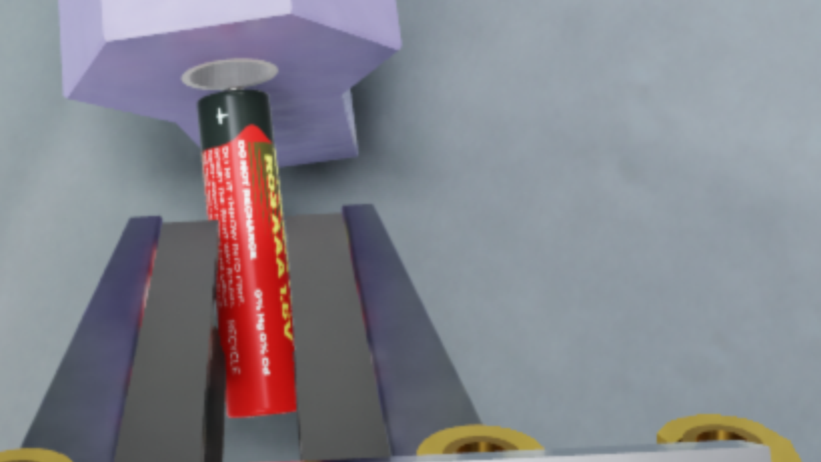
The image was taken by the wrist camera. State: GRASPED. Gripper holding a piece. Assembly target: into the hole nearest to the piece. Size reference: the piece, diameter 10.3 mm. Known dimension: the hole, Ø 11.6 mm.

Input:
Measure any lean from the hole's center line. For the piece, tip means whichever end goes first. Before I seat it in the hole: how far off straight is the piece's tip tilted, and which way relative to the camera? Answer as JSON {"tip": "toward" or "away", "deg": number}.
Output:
{"tip": "toward", "deg": 5}
